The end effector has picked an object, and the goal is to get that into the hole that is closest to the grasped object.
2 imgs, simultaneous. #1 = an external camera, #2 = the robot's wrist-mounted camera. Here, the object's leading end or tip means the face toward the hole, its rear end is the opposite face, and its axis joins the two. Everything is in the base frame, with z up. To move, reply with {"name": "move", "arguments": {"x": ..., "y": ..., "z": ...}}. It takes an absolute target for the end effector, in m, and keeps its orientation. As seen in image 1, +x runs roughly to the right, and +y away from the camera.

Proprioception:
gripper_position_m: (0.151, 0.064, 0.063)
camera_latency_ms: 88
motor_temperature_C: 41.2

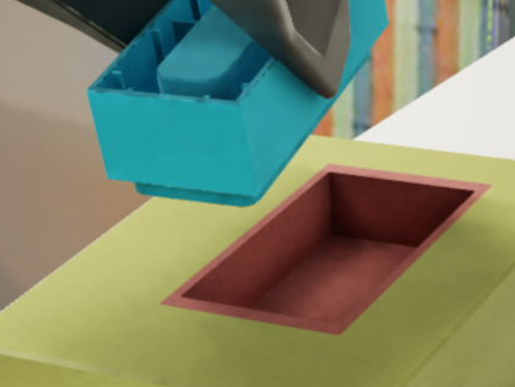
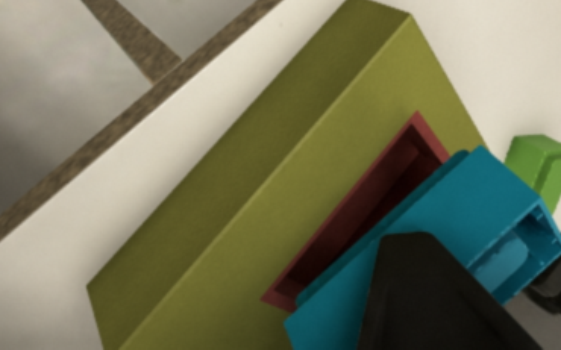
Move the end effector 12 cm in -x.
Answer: {"name": "move", "arguments": {"x": 0.031, "y": 0.064, "z": 0.063}}

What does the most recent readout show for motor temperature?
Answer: 41.2 C

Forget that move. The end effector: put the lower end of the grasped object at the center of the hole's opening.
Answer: {"name": "move", "arguments": {"x": 0.163, "y": 0.052, "z": 0.040}}
